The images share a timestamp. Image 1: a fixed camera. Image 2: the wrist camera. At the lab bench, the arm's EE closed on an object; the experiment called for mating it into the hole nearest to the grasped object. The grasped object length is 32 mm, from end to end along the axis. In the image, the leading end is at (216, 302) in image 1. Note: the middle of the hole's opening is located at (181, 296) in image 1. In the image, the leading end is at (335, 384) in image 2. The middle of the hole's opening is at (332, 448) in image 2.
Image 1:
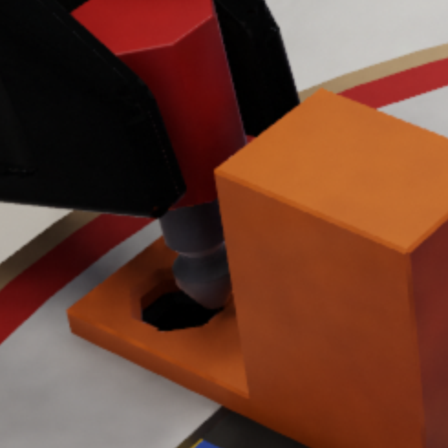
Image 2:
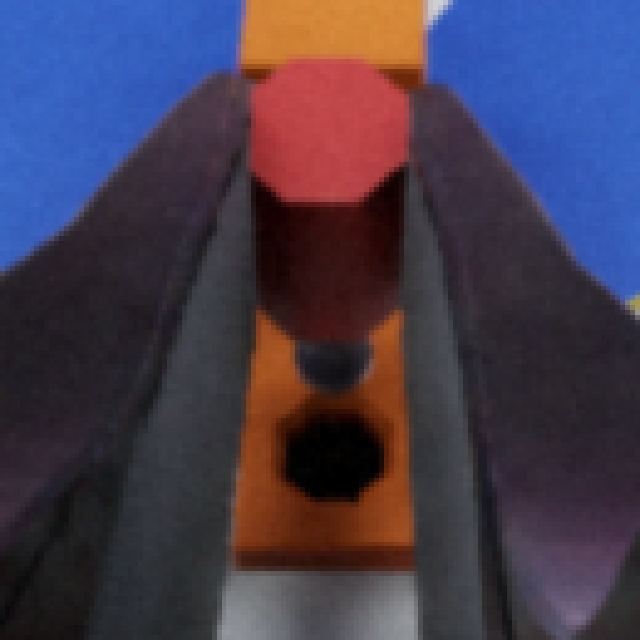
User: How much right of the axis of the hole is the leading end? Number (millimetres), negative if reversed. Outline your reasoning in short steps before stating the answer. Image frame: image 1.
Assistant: Leading end at (216, 302), hole at (181, 296)
Gap along the axis ≈ 1.4 mm
Pushed straight in, it lands at (217, 314)
Its miss has a component of 33.1 px right
Scale that way ≈ 11.05 px/mm
Offset = 33.1 / 11.05 = 3.0 mm
=> 3.0
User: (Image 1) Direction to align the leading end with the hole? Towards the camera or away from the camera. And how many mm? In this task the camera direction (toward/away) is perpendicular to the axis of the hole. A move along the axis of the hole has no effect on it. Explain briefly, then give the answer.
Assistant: Image 1: leading end at (216, 302), hole at (181, 296)
Image 2: leading end at (335, 384), hole at (332, 448)
Let g be the gap along the axis, d the offset away from image 1's camera, and s the offset to the right in image 1
s ≈ 3.0 mm
In image 1 it looks -1.1 mm out along the axis: 0.76 g + 0.65 d - 0.01 s = -1.1
In image 2 it looks 4.5 mm out along the axis: 0.57 g - 0.57 d + 0.59 s = 4.5
Solving: g = 1.4 mm, d = -3.3 mm
=> Away, 3.3 mm
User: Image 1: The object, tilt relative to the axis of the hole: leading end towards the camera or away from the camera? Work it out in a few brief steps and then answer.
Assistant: Leading end at (216, 302)
30 mm back along its center line: (144, 28)
If it were straight, that would be at (170, 36)
The difference has a component of 13.8 px away from the camera
At about 6.58 px/mm, that's 13.8 / 6.58 = 2.1 mm
Its rear end leans asin(2.1 / 30) = 4° that way, so its leading end points towards the camera
=> Towards
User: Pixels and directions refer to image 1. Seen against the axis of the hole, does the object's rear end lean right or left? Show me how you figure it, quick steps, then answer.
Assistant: Leading end at (216, 302)
30 mm back along its center line: (144, 28)
If it were straight, that would be at (170, 36)
The difference has a component of 24.2 px left
At about 12.24 px/mm, that's 24.2 / 12.24 = 2.0 mm
Its rear end leans asin(2.0 / 30) = 4° that way, so its leading end points right
=> Left
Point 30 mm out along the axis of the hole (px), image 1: (133, 34)
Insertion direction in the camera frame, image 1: [-0.02, 0.79, 0.61]
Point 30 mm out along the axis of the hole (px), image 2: (322, 171)
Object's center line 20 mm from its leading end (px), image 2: (328, 228)
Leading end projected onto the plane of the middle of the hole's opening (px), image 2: (335, 396)
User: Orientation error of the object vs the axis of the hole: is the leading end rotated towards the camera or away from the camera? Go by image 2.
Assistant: Away
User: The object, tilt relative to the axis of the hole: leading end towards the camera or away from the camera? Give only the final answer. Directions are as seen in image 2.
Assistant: Away
